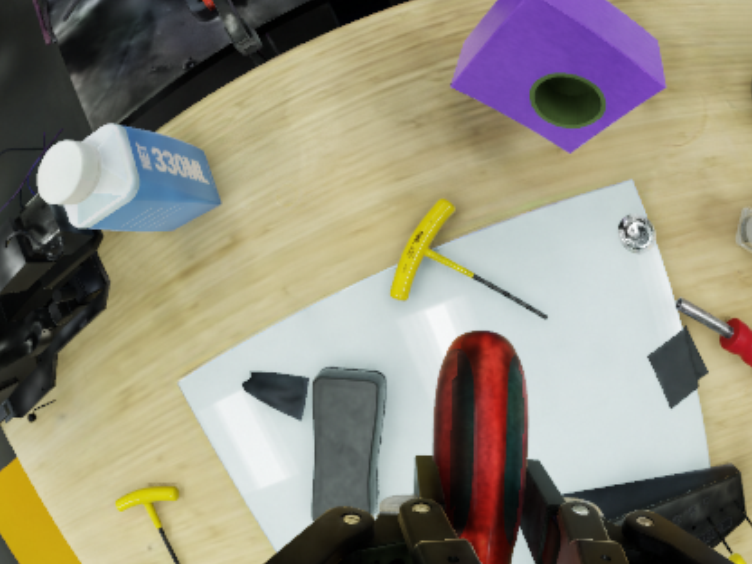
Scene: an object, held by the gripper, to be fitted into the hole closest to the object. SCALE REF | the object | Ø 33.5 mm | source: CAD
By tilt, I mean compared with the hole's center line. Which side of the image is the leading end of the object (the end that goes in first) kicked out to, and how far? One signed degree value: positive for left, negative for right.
10°
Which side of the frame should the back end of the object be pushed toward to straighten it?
Left
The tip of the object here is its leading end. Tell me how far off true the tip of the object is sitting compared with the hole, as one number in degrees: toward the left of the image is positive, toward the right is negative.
10°
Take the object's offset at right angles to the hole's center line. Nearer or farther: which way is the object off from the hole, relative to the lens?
Nearer
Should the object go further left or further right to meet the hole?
right
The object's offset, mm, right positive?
-22.8 mm
